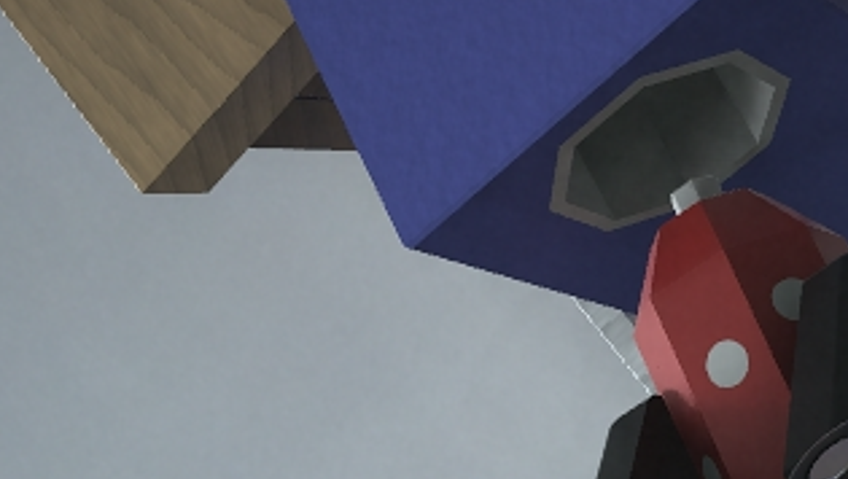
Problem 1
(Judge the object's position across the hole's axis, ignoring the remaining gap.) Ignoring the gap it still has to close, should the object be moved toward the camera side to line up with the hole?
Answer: Yes
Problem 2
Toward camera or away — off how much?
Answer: 2.8 mm away from the camera.
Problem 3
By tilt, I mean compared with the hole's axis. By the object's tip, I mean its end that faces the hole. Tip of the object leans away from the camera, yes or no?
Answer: No
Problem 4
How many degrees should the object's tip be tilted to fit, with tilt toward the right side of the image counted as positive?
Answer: -4°
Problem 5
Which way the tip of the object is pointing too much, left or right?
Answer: It points too much to the right.
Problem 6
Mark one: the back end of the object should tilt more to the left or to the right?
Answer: right
